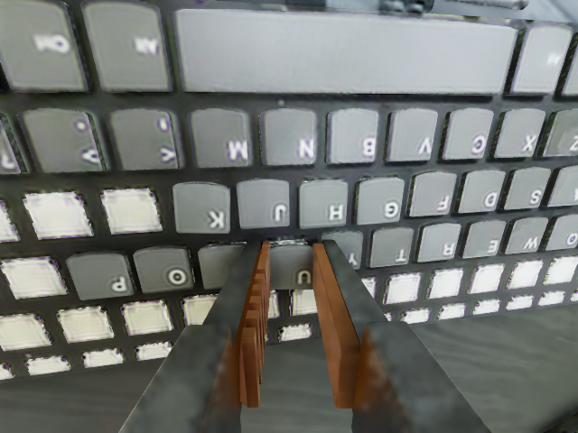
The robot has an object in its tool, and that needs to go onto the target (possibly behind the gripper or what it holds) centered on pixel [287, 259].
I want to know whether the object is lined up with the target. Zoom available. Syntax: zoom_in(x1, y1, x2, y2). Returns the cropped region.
zoom_in(250, 210, 350, 310)
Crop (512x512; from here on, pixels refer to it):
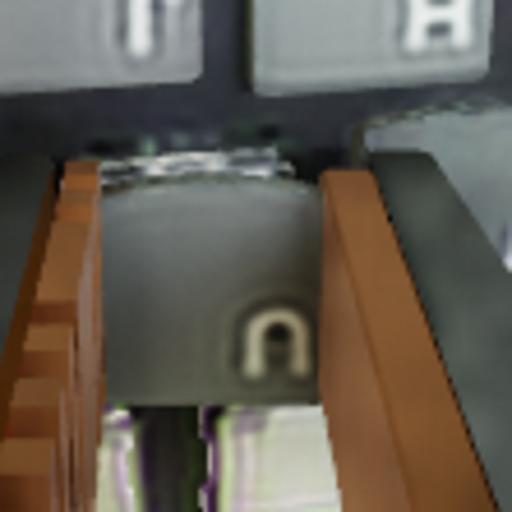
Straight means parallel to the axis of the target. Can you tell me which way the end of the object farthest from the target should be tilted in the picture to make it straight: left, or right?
Right
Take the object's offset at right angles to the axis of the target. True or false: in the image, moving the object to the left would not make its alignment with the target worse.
True
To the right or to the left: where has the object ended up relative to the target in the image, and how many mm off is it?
To the right, 1 mm
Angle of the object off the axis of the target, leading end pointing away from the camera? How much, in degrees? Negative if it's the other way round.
3
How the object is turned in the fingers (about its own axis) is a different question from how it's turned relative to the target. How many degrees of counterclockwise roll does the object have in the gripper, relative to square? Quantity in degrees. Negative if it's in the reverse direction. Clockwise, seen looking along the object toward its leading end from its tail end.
-1
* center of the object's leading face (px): [210, 283]
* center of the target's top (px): [192, 253]
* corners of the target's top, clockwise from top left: [81, 170], [295, 153], [294, 330], [92, 351]
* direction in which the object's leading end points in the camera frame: [-0.01, -0.30, 0.95]
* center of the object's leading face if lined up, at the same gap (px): [200, 283]
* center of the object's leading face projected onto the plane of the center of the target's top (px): [202, 253]
